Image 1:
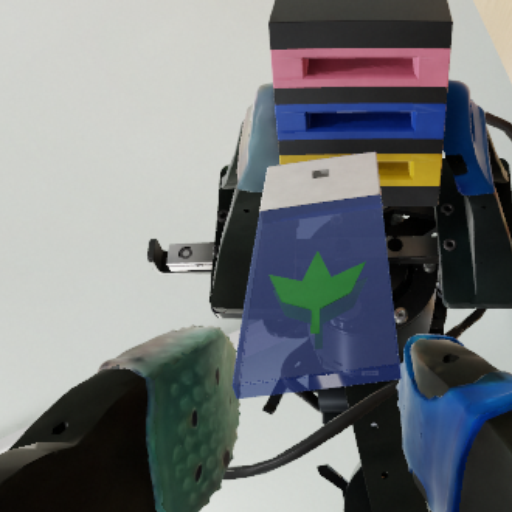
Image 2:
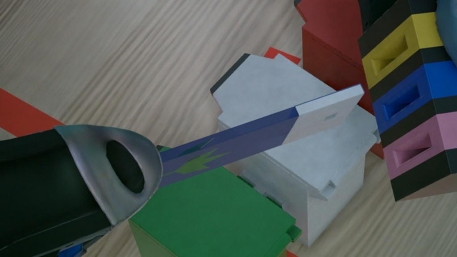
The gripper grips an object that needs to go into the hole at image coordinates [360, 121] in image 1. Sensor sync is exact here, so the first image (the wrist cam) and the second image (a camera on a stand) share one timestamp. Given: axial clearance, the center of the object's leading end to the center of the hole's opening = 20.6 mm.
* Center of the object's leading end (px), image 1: (322, 164)
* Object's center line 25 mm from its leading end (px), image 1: (320, 216)
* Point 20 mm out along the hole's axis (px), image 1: (360, 165)
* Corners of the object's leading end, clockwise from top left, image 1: (267, 166), (376, 151), (377, 163), (270, 179)
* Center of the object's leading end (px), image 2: (351, 104)
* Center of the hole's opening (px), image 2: (400, 101)
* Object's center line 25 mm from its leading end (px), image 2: (278, 129)
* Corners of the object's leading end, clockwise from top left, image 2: (360, 82), (365, 92), (343, 124), (338, 114)
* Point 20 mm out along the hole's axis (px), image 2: (343, 109)
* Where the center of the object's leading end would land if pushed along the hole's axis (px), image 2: (411, 95)
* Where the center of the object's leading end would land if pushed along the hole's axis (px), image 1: (326, 119)
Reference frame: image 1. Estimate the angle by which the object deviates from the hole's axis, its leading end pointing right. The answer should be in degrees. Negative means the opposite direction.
-1
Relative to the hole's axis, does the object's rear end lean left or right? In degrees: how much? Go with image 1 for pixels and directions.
1° right
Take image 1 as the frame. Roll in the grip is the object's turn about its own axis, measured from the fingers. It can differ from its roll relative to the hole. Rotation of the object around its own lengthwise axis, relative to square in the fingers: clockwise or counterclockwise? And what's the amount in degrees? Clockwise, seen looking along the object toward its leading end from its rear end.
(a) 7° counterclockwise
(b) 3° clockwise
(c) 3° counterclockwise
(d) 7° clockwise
a
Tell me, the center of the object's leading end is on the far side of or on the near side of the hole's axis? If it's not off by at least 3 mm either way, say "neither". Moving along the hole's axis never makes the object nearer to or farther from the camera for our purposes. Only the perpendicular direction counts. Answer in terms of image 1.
neither
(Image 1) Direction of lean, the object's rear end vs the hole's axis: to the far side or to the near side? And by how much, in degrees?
10° to the near side
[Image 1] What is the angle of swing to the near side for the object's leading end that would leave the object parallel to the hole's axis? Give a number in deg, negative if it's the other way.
10
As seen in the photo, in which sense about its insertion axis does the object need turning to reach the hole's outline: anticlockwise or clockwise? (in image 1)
clockwise
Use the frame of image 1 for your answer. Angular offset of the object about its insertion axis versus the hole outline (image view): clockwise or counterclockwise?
counterclockwise
